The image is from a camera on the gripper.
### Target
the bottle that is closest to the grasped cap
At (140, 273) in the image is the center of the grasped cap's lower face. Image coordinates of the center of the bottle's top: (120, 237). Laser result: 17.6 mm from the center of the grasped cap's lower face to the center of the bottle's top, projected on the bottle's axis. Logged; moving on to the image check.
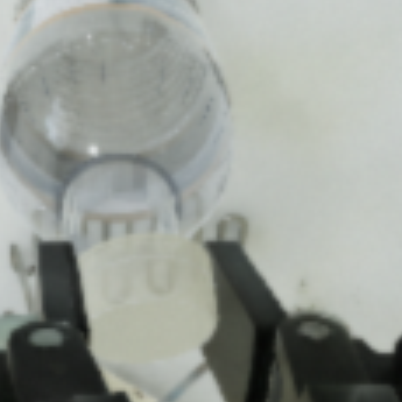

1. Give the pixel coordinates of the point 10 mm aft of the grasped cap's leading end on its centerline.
(145, 319)

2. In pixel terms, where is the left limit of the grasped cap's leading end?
(68, 280)

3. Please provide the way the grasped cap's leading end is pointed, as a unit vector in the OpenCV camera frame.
[-0.01, -0.80, 0.60]

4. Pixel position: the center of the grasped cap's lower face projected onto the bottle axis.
(122, 287)

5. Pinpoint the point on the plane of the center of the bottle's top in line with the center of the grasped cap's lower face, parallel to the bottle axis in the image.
(135, 224)

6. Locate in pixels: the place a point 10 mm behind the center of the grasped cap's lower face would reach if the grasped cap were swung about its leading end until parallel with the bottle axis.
(142, 305)

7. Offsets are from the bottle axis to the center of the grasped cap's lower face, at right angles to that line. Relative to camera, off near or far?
Near

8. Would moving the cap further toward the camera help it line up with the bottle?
No

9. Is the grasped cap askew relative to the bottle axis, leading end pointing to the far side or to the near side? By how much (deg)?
Near side, 23 degrees
